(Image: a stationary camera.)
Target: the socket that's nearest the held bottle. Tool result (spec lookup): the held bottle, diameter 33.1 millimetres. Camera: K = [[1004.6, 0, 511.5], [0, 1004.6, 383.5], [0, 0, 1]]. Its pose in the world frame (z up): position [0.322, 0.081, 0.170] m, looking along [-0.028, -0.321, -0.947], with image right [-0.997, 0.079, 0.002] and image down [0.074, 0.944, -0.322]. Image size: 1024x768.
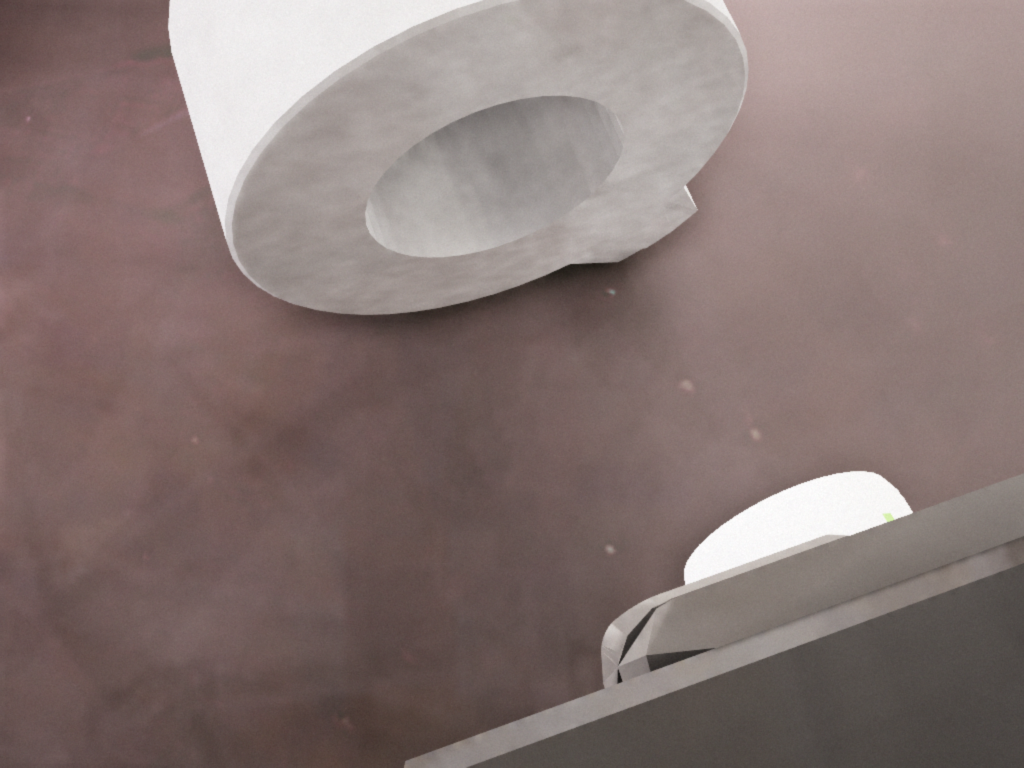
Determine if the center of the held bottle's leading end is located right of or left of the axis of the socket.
Right
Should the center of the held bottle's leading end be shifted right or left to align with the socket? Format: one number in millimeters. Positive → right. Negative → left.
-19
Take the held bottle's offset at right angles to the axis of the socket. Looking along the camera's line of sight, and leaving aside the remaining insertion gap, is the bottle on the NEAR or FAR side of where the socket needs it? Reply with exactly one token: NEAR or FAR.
FAR
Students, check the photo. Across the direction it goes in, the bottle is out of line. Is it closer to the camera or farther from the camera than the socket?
Farther
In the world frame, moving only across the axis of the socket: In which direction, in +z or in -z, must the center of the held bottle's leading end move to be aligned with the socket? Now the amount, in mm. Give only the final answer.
+z, 17 mm
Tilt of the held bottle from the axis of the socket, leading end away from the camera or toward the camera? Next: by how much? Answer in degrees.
Away, 14.9 degrees
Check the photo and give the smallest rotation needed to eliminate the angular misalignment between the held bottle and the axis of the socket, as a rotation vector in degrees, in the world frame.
[-15, -4, 0]
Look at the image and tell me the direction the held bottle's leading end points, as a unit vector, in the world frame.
[0.25, -0.93, -0.26]
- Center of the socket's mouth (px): x=496, y=184
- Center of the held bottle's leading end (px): x=782, y=529
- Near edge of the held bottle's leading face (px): x=771, y=489
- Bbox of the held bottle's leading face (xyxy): [680, 465, 885, 585]
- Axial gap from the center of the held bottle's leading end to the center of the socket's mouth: 58 mm
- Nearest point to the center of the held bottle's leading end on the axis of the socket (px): x=646, y=566
